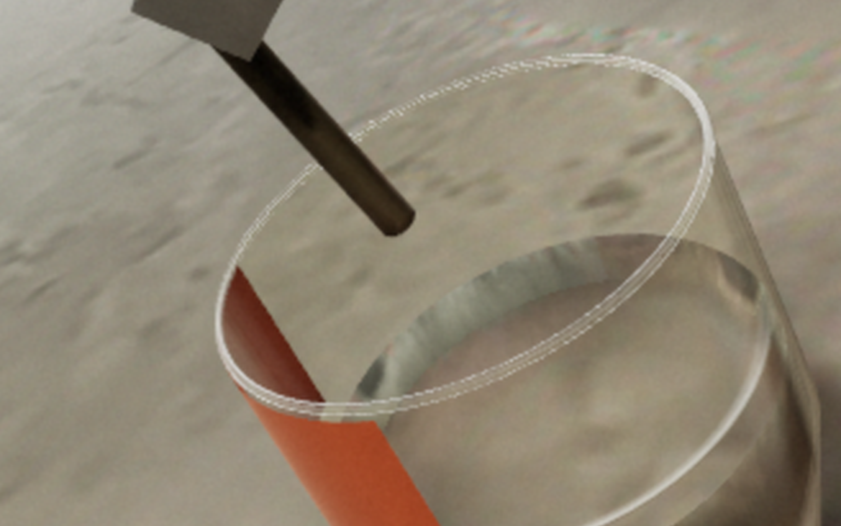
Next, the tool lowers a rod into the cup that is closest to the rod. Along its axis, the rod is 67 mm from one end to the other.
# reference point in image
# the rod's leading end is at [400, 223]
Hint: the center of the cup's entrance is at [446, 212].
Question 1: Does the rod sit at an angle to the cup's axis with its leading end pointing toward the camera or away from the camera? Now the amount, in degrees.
Away, 1°
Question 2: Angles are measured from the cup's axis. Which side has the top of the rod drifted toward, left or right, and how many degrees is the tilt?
Left, 11°
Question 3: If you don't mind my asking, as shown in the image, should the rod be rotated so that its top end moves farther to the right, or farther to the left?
Its top end should move 11° farther to the right.
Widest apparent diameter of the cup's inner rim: 524 px
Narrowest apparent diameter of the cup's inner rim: 270 px
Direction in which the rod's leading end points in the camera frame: [0.63, 0.68, 0.38]
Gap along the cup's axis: 1.4 mm
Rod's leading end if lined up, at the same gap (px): [441, 202]
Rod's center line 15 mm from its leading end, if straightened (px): [339, 116]
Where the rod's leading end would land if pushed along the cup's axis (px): [406, 233]
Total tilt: 11°
